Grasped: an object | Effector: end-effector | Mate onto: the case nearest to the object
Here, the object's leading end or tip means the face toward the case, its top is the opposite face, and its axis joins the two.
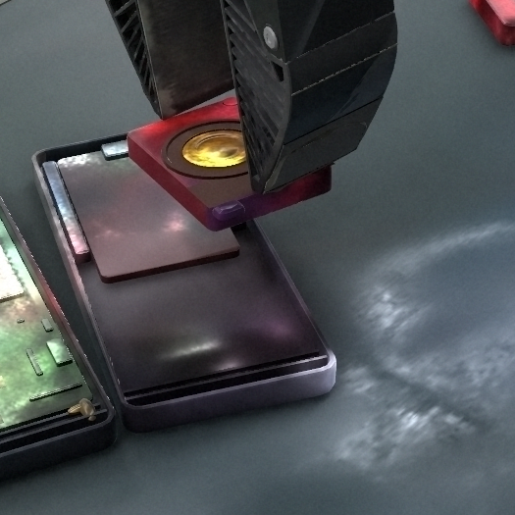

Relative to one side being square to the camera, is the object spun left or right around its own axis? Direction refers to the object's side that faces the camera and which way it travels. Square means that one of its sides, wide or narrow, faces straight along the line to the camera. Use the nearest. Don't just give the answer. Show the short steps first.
Across its leading end, its midline runs from [166, 193] to [284, 152]
Square to the camera, that would run from [159, 179] to [293, 166]
So it's rolled about 27° right
Answer: Right

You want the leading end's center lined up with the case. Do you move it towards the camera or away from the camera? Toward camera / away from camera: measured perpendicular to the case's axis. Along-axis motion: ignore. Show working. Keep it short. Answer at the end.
Leading end at [226, 173], case at [167, 246]
Gap along the axis ≈ 16.2 mm
Pushed straight on, it lands at [226, 226]
Its miss has a component of 17.4 px away from the camera
Scale that way ≈ 2.35 px/mm
Offset = 17.4 / 2.35 = 7.4 mm
Answer: Towards

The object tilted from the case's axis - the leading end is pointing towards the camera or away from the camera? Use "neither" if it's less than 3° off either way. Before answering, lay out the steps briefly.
If it were straight, the object would be seen about 56° from end-on
It's seen about 61° from end-on
Its top leans 61 - 56 = 5° away from the camera, so its leading end points towards the camera
Answer: Towards

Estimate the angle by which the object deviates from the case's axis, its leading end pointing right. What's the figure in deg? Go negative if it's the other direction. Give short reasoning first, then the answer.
Leading end at [226, 173]
10 mm back along its center line: [224, 136]
If it were straight, that would be at [226, 137]
The difference has a component of 2.0 px left
At about 4.18 px/mm, that's 2.0 / 4.18 = 0.5 mm
Its top leans asin(0.5 / 10) = 3° that way, so its leading end points right
Answer: +3

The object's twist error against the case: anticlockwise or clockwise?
The twist error is anticlockwise.

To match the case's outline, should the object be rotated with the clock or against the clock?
with
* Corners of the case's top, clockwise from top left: [27, 151], [200, 115], [344, 367], [123, 415]
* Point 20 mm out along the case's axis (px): [164, 180]
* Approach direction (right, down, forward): [0.11, 0.70, 0.70]
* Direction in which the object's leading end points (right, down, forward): [0.15, 0.75, 0.64]
